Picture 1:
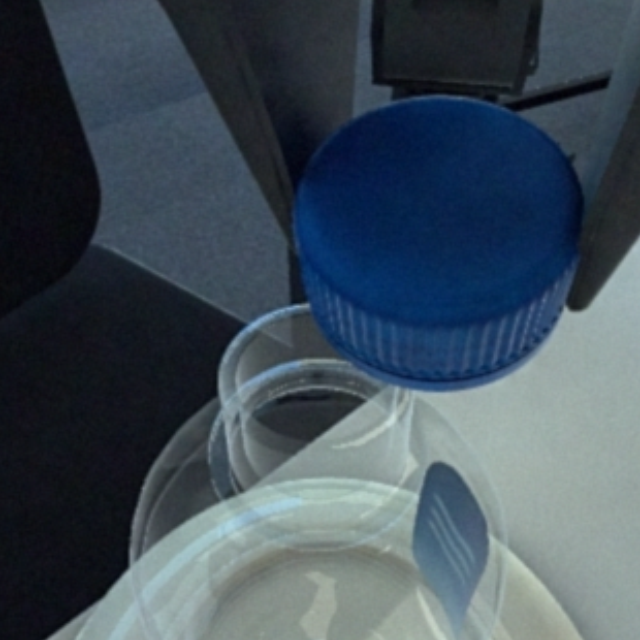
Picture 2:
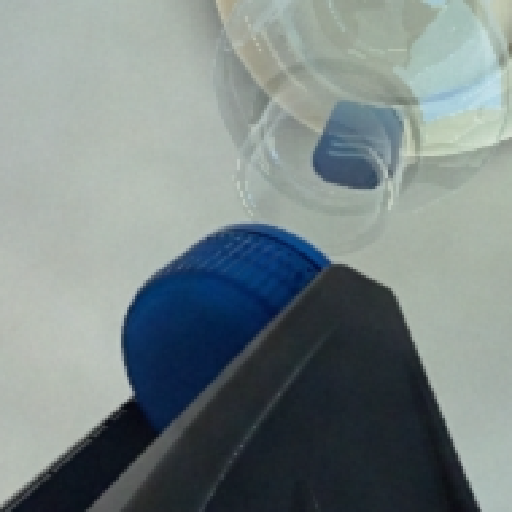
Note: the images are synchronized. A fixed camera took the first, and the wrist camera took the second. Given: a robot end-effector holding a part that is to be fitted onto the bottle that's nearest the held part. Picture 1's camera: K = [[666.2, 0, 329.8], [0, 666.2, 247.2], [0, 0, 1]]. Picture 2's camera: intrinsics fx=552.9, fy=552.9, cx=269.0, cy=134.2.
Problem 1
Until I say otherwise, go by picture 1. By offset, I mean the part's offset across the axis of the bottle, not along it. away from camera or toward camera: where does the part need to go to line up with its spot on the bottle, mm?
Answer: toward camera, 4.8 mm
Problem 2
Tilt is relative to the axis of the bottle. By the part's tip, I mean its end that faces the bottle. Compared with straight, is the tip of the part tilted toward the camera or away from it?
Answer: The tip is tilted 16° away from the camera.
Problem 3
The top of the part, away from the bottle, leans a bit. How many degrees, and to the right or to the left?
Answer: 5° to the left
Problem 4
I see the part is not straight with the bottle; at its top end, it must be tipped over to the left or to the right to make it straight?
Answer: It must be tipped to the right.
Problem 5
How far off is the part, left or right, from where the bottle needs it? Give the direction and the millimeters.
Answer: 14.2 mm right
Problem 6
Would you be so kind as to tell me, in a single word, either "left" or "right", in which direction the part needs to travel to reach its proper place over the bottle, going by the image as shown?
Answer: left
